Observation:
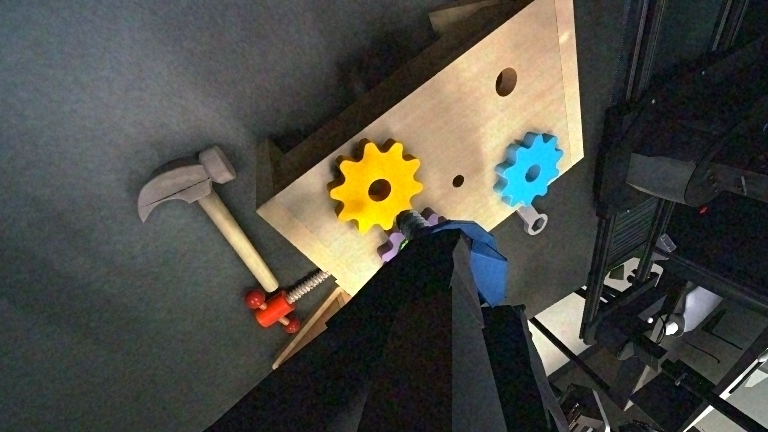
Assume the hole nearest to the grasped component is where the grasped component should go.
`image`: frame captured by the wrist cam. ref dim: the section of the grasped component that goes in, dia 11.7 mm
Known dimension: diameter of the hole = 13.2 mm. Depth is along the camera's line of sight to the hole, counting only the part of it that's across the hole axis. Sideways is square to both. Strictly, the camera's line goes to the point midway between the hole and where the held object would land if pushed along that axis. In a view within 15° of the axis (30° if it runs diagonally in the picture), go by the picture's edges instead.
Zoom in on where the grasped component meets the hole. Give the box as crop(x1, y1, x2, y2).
crop(330, 160, 440, 270)
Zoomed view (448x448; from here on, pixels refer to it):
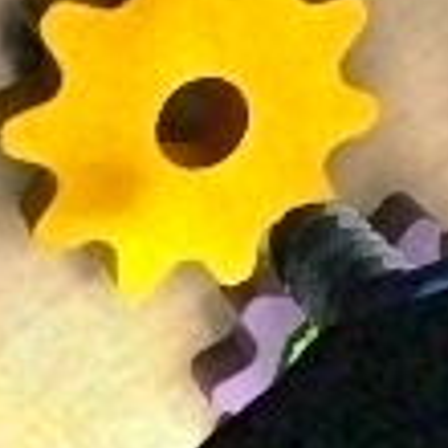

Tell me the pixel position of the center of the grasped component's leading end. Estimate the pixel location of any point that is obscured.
x=310, y=245

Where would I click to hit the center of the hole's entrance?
x=203, y=124

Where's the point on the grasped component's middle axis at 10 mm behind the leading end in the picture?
x=340, y=278

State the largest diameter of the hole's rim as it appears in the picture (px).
100

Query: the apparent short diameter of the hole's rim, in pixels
84

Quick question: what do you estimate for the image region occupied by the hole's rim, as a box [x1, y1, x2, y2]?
[156, 77, 248, 169]

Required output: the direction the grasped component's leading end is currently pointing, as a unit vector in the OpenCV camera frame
[-0.25, -0.35, 0.90]

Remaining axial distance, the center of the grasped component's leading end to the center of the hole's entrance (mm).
29.3 mm

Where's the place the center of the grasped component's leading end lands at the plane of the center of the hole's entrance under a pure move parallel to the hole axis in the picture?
x=214, y=142

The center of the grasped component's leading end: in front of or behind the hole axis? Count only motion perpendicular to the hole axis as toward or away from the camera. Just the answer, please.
behind

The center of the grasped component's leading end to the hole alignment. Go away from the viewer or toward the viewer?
toward

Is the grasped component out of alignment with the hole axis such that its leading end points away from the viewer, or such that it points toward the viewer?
away

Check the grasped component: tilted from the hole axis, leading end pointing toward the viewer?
no

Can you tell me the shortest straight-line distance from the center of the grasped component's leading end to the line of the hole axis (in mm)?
3.4
